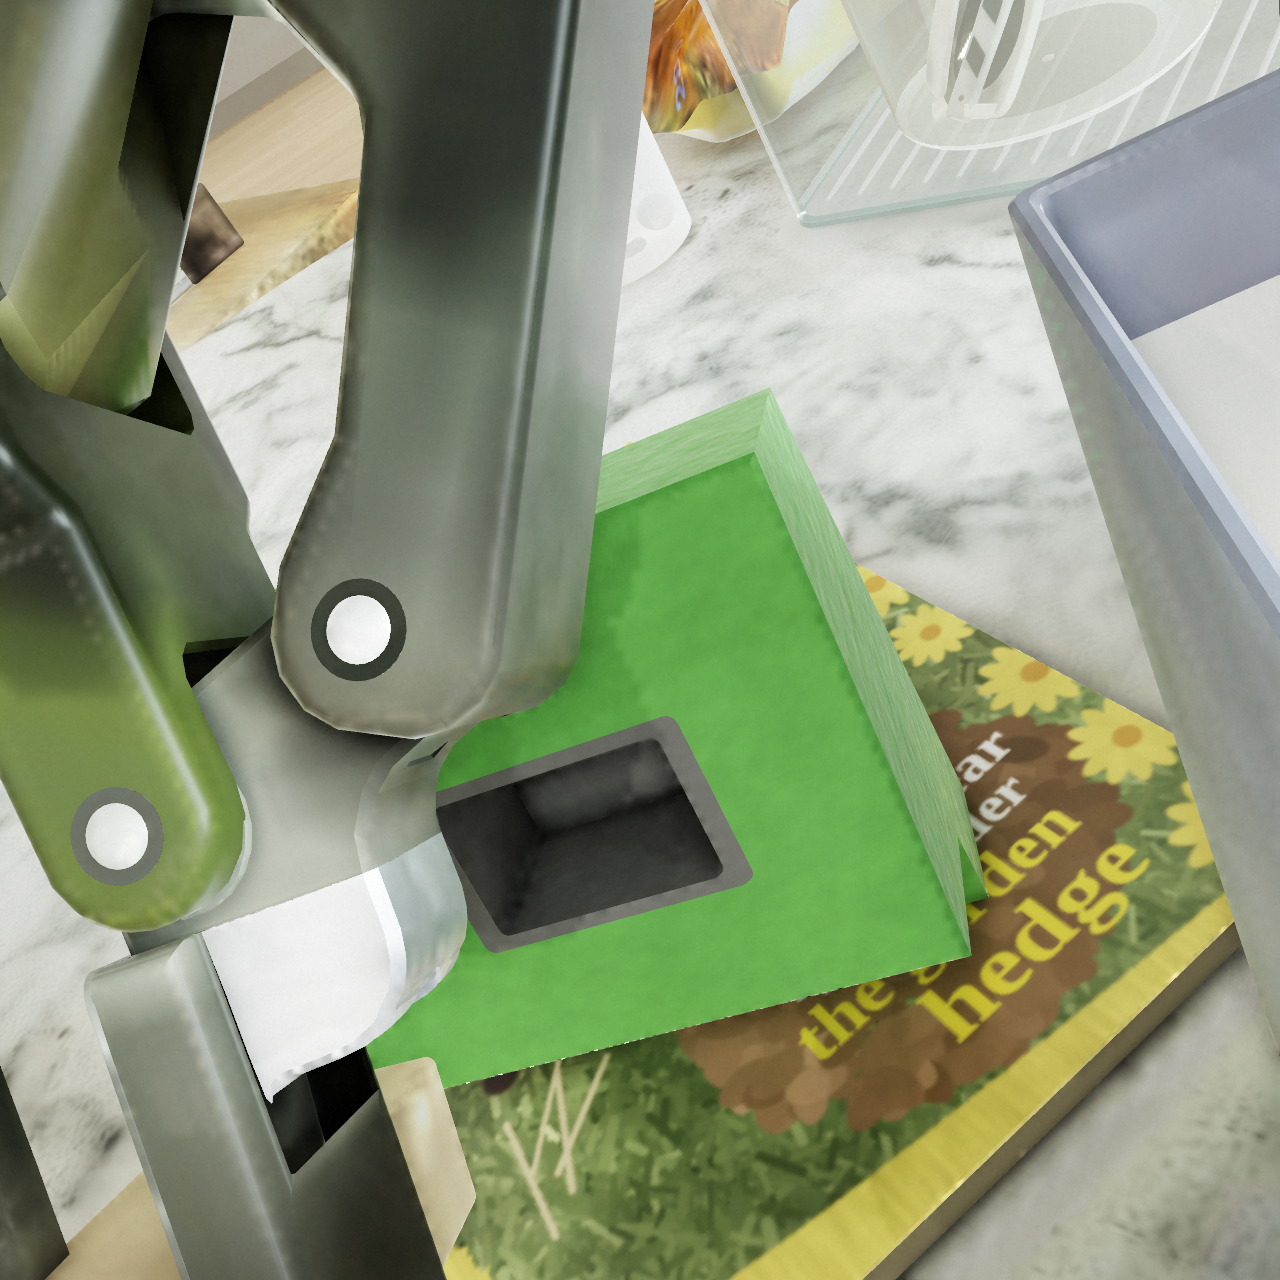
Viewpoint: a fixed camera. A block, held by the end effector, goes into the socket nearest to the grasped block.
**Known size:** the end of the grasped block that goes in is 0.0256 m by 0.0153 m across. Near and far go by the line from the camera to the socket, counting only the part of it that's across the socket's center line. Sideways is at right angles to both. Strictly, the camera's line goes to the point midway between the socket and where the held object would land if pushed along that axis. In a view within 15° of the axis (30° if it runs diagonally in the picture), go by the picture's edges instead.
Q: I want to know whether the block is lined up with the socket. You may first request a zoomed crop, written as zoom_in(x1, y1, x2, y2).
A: zoom_in(230, 490, 1020, 1280)
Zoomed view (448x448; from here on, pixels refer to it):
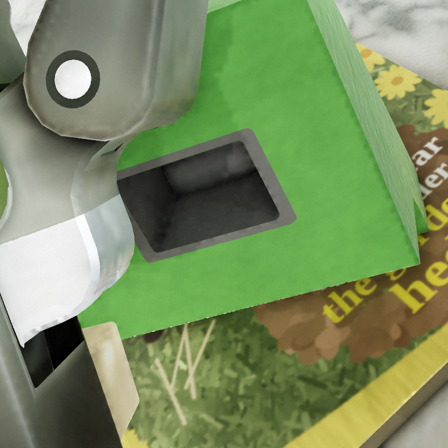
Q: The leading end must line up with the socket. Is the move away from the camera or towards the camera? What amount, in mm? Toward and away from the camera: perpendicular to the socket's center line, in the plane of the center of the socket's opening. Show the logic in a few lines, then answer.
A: Leading end at (61, 376), socket at (196, 199)
Gap along the axis ≈ 34.6 mm
Pushed straight in, it lands at (118, 251)
Its miss has a component of 76.9 px away from the camera
Scale that way ≈ 3.8 px/mm
Offset = 76.9 / 3.8 = 20.2 mm
Answer: Towards, 20.2 mm
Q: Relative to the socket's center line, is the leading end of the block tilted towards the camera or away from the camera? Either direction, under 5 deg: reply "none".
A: Away
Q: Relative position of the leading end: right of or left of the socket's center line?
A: Left
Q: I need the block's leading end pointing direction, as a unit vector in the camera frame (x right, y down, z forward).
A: [0.10, -0.07, 0.99]
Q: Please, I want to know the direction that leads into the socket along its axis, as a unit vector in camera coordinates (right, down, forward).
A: [0.15, -0.43, 0.89]
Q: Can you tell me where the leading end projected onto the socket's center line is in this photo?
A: (155, 320)
